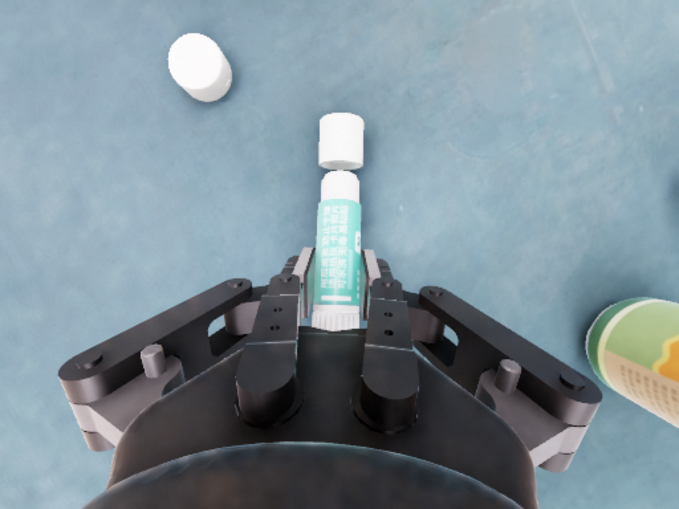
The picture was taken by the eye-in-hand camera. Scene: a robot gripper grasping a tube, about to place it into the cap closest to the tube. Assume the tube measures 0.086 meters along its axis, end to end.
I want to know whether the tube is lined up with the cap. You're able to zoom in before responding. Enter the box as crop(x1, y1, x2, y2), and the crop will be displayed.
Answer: crop(230, 150, 440, 360)
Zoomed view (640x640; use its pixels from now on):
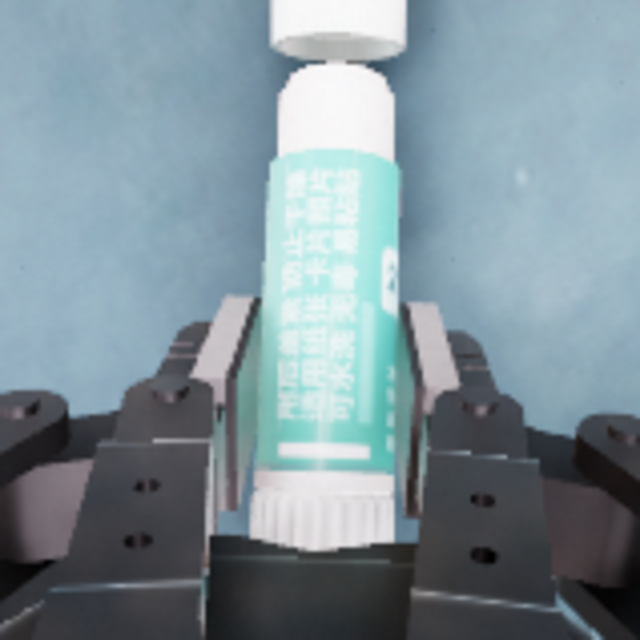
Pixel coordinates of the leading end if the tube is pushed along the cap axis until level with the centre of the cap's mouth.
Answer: (338, 45)
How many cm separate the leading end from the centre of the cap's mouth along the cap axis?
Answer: 0.7 cm
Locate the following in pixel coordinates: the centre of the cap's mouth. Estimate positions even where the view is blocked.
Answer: (338, 48)
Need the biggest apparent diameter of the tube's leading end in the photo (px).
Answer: 99
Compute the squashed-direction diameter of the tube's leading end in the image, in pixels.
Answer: 44
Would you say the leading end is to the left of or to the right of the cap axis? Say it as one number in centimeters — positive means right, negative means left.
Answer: 0.0
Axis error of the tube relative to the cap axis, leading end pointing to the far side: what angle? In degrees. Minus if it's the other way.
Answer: 15
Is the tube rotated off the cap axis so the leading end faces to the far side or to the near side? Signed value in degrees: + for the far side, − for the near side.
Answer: 15
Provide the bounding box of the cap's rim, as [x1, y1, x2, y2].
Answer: [281, 34, 394, 60]
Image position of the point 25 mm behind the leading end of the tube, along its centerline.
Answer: (333, 213)
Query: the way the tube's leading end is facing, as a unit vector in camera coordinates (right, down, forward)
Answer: [0.03, -0.98, 0.18]
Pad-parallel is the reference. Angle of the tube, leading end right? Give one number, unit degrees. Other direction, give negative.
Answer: 0
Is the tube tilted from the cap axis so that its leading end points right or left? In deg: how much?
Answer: 1 deg right
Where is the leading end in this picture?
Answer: (337, 85)
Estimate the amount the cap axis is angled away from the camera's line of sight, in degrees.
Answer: 78
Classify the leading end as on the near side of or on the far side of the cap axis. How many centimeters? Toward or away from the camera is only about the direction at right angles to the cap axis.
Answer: Can't tell exactly from this view: somewhere between 1.4 cm to the near side and 0.1 cm to the far side. I'd look again from closer, or from another side.
